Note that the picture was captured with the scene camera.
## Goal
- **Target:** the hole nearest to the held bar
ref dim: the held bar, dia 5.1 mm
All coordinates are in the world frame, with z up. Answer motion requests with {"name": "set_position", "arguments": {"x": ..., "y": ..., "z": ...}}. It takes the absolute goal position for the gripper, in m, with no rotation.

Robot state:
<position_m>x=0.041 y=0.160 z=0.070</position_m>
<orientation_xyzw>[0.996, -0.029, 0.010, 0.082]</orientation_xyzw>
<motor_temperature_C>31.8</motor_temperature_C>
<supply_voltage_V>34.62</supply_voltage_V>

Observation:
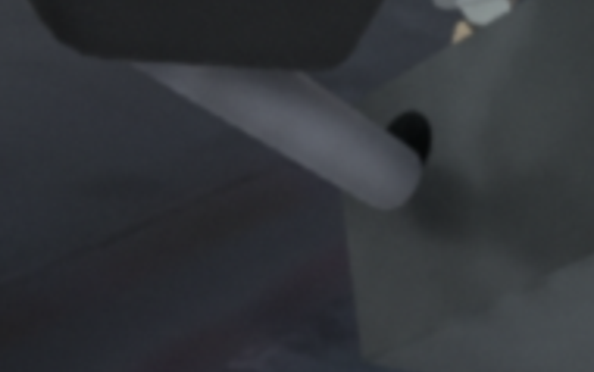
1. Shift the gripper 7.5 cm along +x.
{"name": "set_position", "arguments": {"x": 0.116, "y": 0.160, "z": 0.070}}
